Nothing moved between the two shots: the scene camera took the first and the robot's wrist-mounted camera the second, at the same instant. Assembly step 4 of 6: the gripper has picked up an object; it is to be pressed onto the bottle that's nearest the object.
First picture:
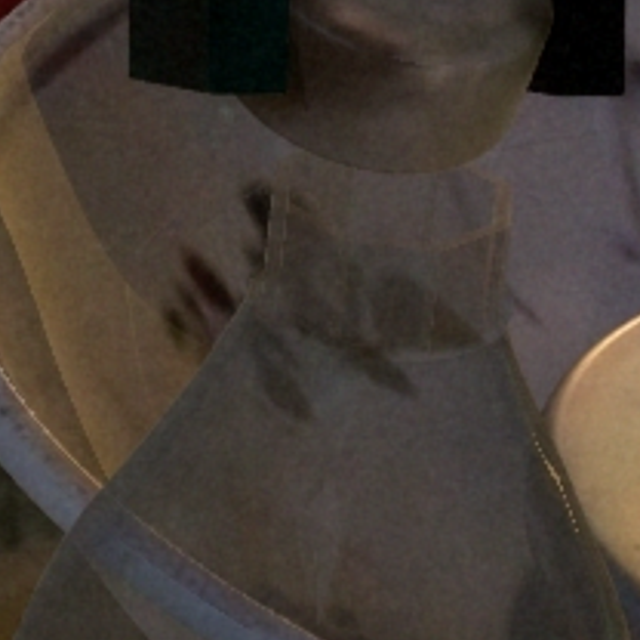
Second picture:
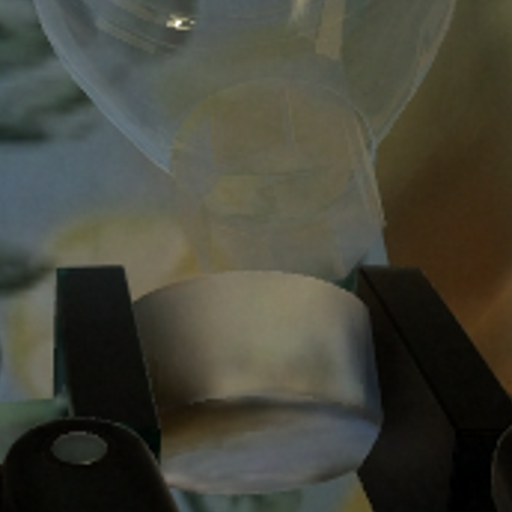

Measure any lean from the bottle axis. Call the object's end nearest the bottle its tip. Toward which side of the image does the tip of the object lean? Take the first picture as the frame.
Left
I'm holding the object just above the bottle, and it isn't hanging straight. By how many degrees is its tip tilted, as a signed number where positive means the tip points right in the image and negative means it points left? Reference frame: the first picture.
-10°
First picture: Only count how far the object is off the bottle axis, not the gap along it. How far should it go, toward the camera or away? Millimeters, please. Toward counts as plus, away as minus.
-4.7 mm
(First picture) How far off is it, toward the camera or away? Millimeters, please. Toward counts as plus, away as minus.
+4.7 mm
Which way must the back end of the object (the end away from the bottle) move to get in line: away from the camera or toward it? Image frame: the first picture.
Away from the camera
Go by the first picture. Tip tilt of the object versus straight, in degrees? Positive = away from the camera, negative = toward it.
+16°
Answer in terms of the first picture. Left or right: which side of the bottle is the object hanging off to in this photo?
left
